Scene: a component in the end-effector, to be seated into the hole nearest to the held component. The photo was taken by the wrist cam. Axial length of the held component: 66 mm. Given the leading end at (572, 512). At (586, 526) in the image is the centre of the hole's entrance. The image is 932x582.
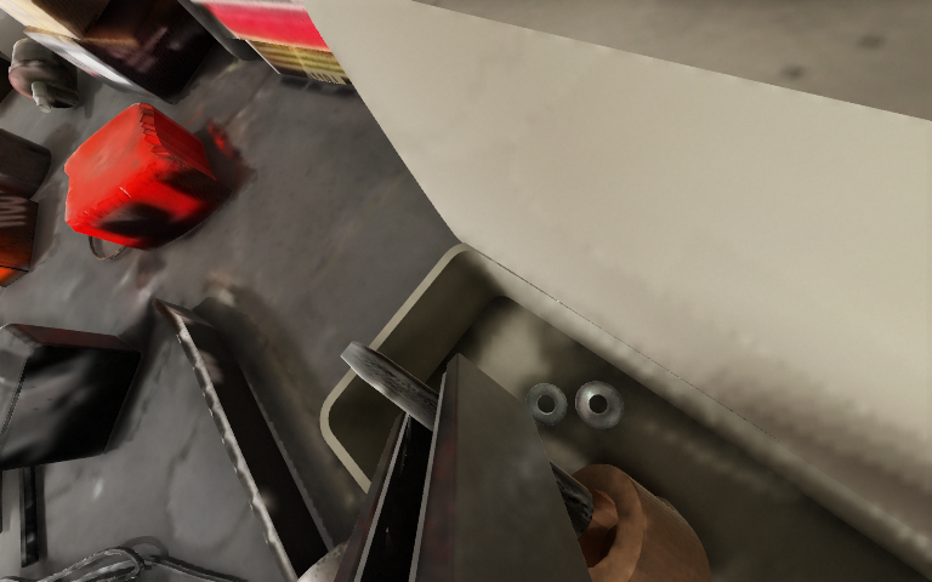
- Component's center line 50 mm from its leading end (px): (407, 391)
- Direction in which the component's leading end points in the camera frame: [0.77, 0.62, 0.12]
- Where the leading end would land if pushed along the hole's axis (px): (579, 518)
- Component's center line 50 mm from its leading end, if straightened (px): (407, 392)
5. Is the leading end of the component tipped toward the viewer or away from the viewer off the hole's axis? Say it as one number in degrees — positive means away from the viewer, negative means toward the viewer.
0
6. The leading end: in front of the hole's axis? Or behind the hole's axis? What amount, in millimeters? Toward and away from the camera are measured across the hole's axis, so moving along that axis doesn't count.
Behind, 3.2 mm
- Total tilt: 0°
